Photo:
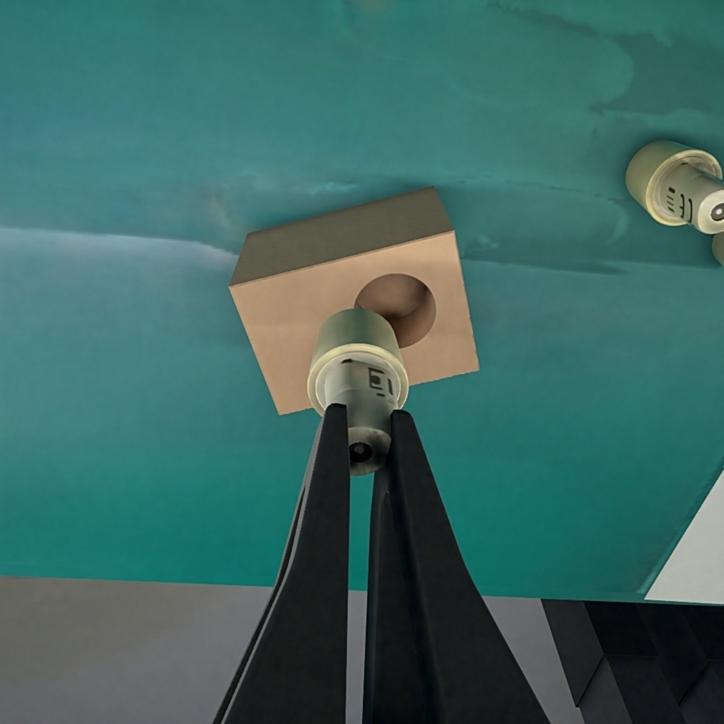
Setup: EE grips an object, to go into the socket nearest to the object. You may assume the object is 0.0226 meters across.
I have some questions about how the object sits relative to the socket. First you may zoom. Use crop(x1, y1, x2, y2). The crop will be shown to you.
crop(200, 200, 500, 500)
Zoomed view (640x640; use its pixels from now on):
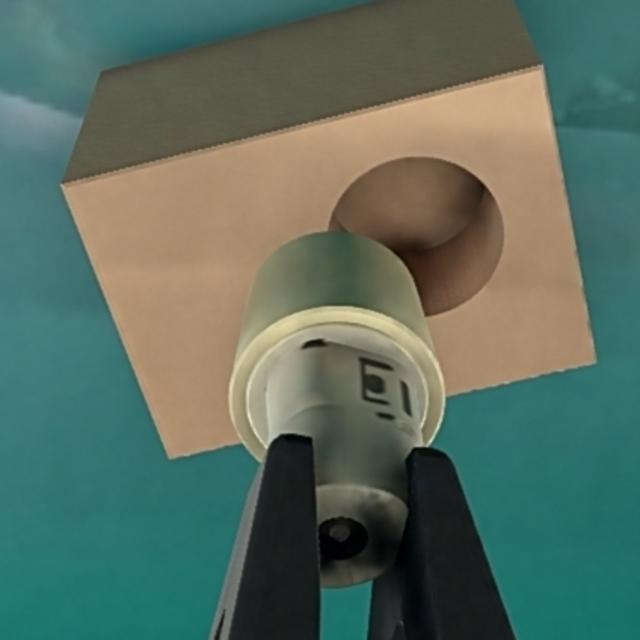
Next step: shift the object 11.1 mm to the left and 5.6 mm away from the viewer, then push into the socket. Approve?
Not yet. That move goes the wrong way. Move the object 11.1 mm to the right and 5.6 mm away from the viewer. Then push it straight in.
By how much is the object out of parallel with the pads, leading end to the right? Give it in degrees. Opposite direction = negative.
+3
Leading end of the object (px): [332, 307]
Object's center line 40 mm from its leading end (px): [343, 531]
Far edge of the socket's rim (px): [422, 317]
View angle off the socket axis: 27°
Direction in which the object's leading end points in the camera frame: [-0.03, -0.53, 0.85]
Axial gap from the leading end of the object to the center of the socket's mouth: 25.5 mm
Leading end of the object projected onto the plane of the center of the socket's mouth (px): [328, 211]
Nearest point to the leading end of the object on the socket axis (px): [432, 338]
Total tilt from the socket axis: 1°
